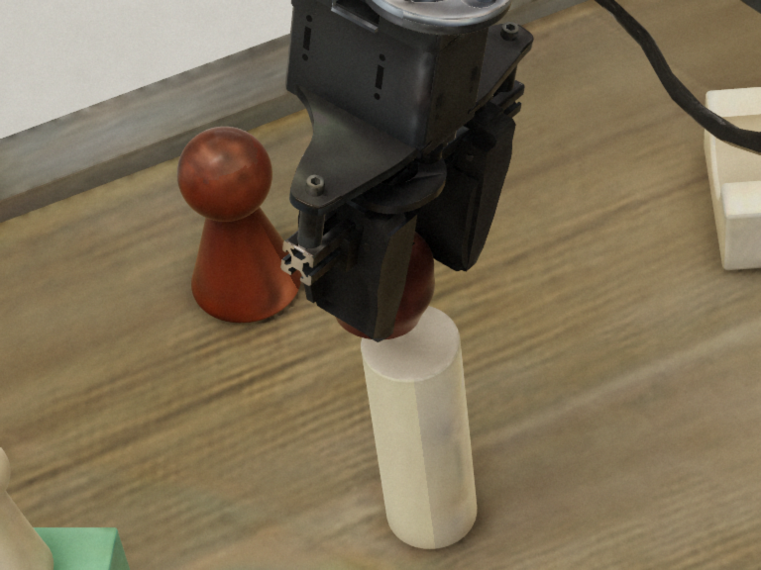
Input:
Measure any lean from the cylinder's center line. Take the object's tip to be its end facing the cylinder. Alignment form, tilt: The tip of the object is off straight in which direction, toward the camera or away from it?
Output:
The tip is off straight by 9° toward the camera.

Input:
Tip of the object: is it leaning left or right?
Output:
Left.

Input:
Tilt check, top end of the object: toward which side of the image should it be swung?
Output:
Left

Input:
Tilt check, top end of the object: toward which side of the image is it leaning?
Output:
Right

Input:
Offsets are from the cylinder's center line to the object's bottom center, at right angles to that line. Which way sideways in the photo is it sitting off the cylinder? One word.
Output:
left

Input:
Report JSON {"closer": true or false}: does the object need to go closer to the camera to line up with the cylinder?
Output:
{"closer": true}

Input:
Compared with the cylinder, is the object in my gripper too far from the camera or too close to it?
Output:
It's too far from the camera.

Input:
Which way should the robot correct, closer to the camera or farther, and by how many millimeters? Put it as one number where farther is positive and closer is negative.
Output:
-2 mm
